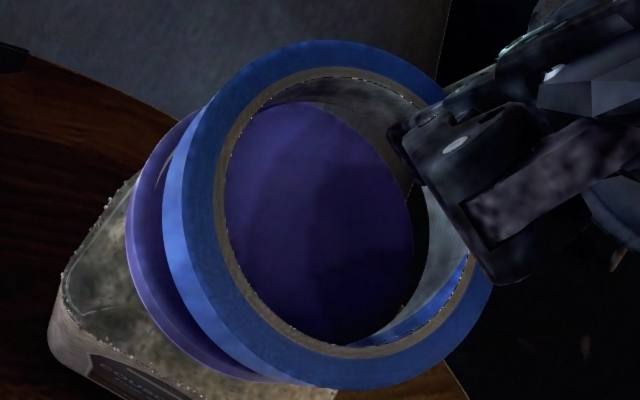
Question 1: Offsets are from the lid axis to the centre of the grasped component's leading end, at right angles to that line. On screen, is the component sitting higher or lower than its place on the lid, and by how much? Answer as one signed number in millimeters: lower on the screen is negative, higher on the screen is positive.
-1.1 mm
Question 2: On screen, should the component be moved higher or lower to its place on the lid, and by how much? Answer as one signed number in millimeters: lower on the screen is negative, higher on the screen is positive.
+1.1 mm
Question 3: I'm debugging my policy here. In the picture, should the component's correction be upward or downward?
Upward
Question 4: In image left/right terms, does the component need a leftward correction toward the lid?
Yes
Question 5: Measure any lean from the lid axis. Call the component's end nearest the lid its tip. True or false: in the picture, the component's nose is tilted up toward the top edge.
True
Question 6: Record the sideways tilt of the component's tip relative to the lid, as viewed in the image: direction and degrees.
Left, 3°
